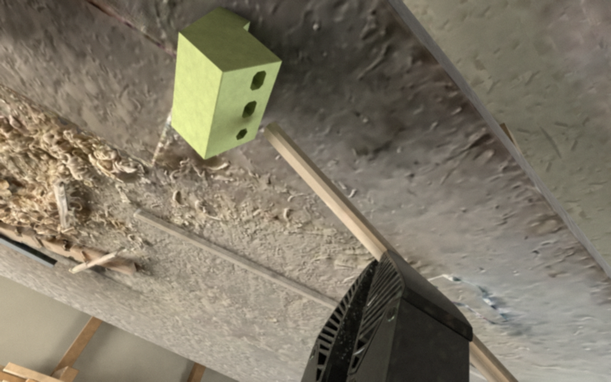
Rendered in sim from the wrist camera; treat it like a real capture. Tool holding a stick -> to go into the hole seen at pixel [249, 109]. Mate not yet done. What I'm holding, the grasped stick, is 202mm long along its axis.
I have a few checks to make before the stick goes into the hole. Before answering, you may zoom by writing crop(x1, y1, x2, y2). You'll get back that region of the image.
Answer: crop(230, 90, 330, 190)
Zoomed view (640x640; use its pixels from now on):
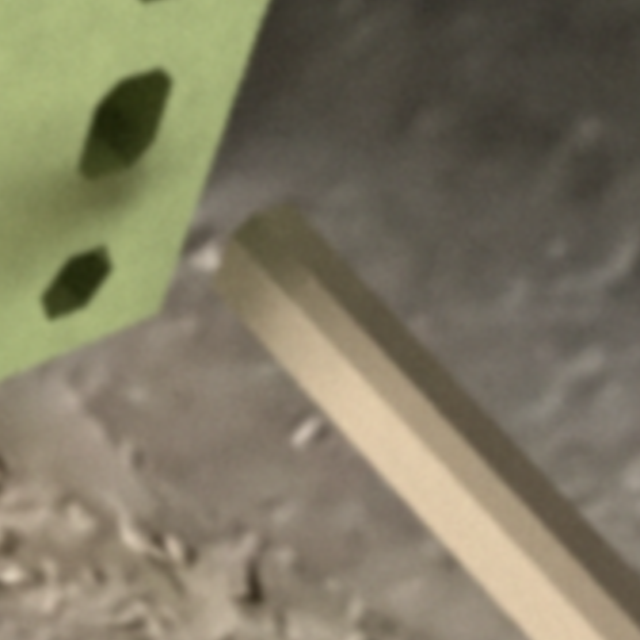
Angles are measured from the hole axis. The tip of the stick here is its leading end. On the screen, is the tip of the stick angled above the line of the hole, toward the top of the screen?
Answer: Yes
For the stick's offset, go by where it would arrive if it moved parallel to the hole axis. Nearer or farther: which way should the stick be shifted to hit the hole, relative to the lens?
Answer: Nearer
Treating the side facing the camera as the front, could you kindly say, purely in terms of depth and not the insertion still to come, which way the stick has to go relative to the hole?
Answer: Toward the front
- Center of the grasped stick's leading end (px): (254, 249)
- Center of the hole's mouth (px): (125, 124)
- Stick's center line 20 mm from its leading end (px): (392, 399)
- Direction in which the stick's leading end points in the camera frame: [-0.65, -0.72, 0.24]
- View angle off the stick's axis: 63°
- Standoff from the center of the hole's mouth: 13.1 mm
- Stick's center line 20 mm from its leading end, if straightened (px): (405, 390)
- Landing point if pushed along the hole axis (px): (159, 160)
